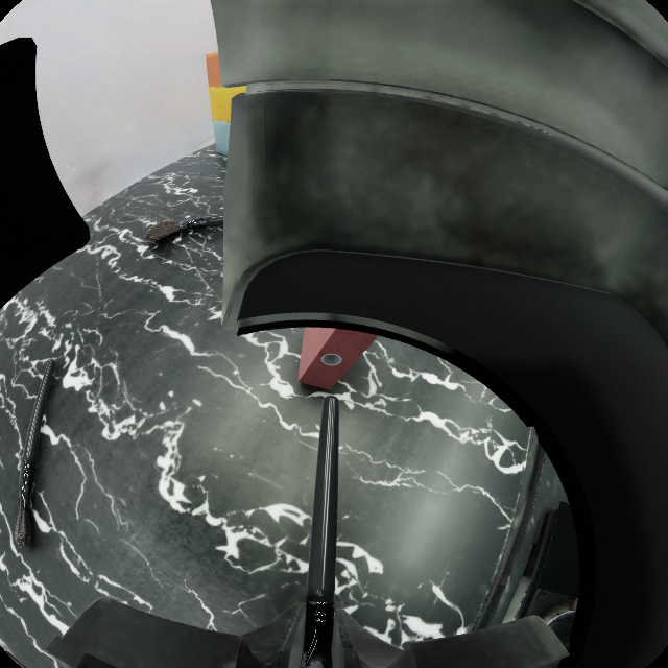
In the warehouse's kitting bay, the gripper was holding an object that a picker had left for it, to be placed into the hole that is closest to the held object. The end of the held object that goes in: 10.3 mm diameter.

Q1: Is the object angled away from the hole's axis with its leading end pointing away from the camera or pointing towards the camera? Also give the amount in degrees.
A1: 0°

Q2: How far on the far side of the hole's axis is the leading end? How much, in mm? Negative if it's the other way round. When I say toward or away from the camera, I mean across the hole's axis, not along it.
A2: -5.0

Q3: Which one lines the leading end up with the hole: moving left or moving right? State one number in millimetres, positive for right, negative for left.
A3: -0.7
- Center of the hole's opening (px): (331, 359)
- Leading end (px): (331, 396)
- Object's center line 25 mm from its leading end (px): (329, 439)
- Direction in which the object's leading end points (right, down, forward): [0.04, -0.77, 0.63]
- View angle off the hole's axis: 55°
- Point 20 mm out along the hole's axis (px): (330, 388)
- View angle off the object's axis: 62°
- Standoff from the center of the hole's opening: 28.0 mm
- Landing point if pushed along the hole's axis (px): (332, 355)
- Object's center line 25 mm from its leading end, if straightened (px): (329, 439)
